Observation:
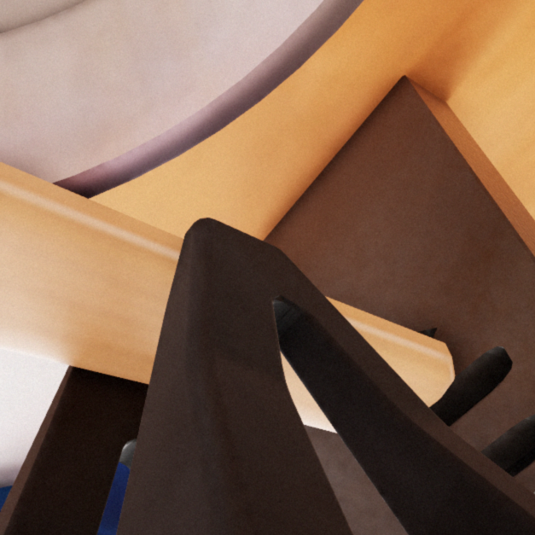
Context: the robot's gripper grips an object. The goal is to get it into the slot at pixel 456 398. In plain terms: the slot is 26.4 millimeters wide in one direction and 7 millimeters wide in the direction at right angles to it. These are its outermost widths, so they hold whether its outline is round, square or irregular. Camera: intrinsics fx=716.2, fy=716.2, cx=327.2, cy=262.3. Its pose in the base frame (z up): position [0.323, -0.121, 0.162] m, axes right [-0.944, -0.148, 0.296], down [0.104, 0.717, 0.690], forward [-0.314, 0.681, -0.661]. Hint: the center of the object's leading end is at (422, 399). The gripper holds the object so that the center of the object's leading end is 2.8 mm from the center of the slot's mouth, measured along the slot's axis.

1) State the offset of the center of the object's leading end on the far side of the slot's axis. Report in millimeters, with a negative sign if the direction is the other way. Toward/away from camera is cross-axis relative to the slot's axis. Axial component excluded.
5.2

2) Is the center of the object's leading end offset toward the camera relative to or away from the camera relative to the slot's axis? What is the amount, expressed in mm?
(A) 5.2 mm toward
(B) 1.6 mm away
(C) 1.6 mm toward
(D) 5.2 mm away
D

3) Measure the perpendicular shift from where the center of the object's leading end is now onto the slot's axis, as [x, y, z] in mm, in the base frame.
[-2.5, -4.1, 2.6]

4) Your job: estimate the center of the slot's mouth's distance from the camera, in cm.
13.5 cm

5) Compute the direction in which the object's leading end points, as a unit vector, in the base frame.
[-0.82, 0.56, -0.03]

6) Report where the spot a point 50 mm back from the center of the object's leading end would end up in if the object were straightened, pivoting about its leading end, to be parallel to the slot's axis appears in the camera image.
(194, 342)

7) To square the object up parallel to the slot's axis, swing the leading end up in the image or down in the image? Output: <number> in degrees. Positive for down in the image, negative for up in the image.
-1

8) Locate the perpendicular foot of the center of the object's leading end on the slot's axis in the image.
(446, 396)

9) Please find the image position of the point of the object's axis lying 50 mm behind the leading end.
(208, 339)

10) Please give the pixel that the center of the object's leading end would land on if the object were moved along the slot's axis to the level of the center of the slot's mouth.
(432, 402)

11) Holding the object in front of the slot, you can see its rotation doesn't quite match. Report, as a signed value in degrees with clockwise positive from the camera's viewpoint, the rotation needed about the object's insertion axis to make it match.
-2 degrees

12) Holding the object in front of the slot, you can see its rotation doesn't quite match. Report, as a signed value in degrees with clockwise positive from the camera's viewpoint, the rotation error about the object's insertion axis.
+2 degrees

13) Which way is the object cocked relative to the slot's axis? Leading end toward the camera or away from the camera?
Away

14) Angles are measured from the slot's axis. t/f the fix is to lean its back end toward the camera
false

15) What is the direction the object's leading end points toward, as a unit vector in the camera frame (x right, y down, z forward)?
[0.68, 0.30, 0.67]

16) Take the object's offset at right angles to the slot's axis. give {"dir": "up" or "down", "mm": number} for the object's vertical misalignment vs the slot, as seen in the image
{"dir": "down", "mm": 1.7}

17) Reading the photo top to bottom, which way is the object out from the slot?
Toward the bottom
